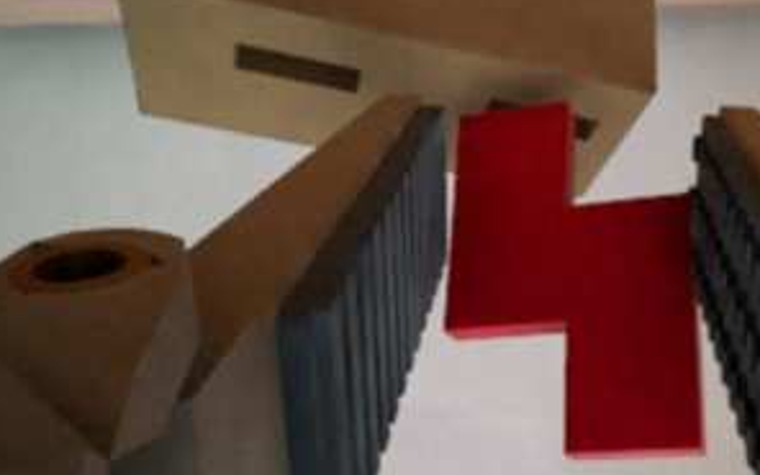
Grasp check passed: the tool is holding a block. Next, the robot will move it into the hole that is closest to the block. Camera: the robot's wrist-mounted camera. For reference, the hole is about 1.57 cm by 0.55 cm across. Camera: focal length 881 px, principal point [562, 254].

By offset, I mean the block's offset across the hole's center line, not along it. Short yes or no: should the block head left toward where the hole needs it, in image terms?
No
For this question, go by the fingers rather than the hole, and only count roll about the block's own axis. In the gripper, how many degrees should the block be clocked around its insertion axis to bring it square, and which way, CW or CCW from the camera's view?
17° CW
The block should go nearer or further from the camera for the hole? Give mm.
Further, 5.8 mm.
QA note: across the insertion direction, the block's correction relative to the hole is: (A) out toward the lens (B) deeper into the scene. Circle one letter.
B
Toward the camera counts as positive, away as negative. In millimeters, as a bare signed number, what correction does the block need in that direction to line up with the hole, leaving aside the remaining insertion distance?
-5.8
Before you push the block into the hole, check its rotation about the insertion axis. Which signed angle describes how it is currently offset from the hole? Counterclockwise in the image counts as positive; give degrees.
+33°
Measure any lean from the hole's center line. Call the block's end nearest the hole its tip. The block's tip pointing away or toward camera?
toward
